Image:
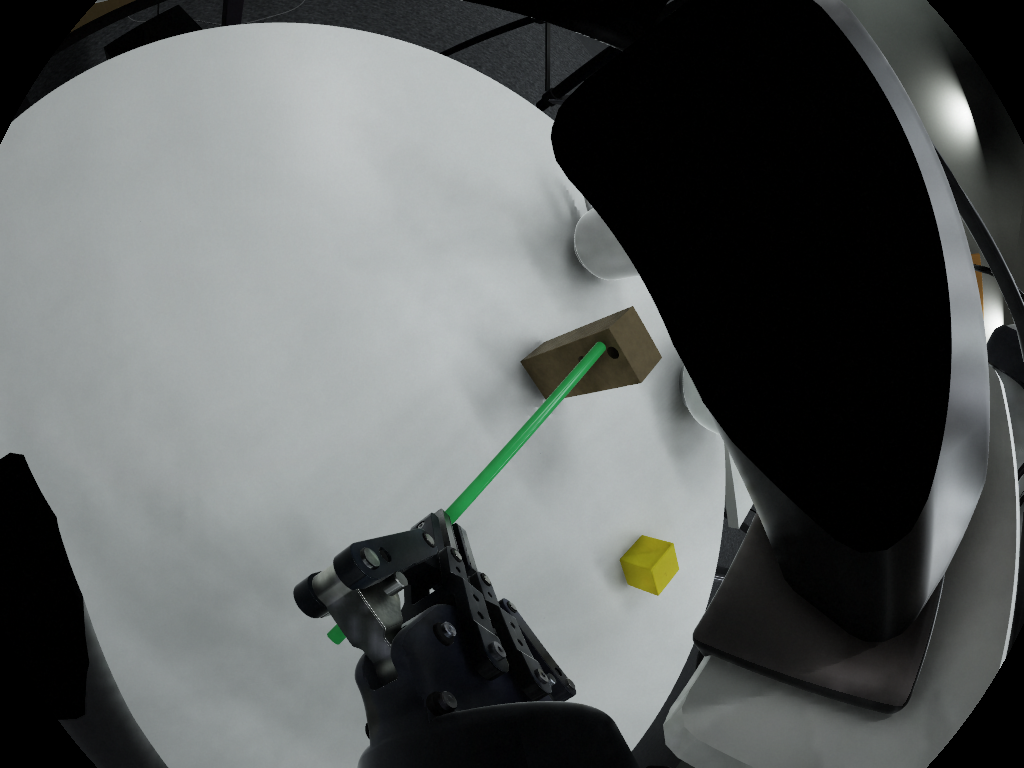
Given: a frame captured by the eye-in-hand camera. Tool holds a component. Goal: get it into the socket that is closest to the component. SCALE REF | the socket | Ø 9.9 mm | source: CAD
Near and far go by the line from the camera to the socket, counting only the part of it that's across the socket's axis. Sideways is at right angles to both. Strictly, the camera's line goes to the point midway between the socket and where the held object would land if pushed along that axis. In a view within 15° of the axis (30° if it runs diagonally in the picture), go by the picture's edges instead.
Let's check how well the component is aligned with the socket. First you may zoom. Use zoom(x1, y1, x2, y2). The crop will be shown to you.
zoom(530, 290, 630, 390)
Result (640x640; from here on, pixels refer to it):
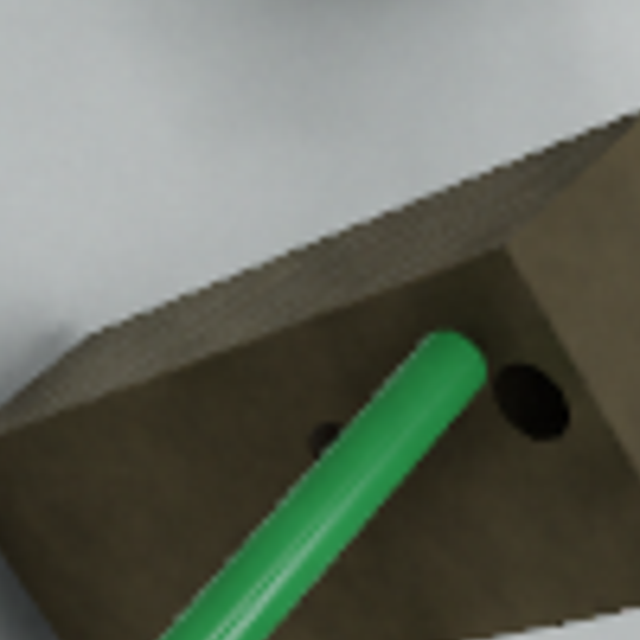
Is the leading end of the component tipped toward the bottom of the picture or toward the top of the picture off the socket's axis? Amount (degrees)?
4° up
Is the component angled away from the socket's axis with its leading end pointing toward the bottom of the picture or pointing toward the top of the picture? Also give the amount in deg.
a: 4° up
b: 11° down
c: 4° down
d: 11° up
a
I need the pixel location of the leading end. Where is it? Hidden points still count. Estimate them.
x=455, y=360
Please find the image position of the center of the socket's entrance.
x=531, y=402
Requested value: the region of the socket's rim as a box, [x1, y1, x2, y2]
[493, 363, 569, 440]
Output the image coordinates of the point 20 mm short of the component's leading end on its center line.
x=359, y=473
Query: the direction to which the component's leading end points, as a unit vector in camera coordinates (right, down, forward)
[0.63, -0.64, 0.44]
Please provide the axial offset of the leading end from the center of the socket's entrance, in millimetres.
3.4
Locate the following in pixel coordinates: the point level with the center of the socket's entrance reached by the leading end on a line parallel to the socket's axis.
x=471, y=344
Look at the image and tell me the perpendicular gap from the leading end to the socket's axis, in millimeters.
9.1
